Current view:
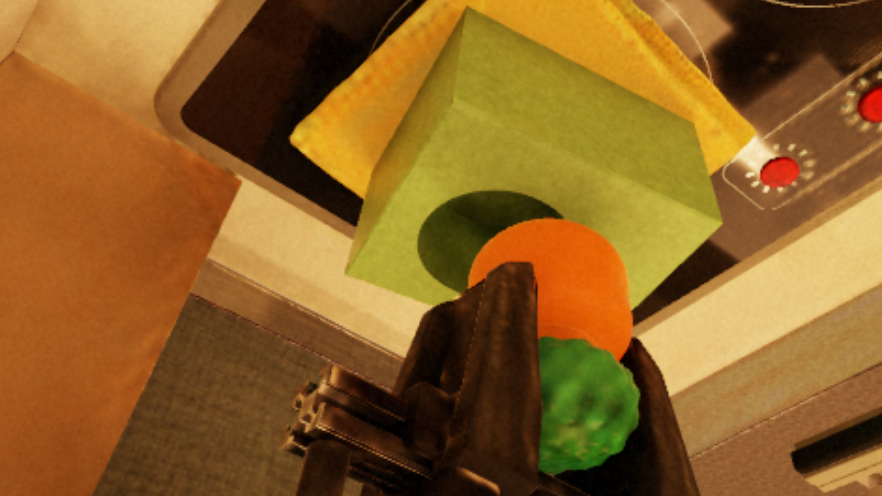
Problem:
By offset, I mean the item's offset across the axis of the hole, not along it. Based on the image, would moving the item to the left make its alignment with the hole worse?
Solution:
No

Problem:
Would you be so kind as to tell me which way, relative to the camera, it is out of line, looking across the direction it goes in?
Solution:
Toward the camera
